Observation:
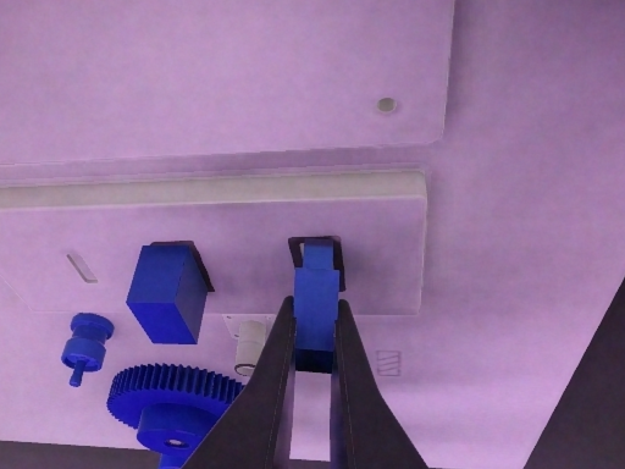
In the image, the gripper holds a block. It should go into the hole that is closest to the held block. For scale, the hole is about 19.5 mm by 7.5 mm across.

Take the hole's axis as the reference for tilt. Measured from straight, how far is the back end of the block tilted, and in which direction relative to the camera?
4°, toward the camera

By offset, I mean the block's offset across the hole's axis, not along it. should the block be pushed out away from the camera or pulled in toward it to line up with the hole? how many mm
pushed out away from the camera, 4 mm

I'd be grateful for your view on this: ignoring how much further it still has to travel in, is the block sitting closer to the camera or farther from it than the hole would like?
closer

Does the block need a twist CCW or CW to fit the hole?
It needs a 7° twist CCW.
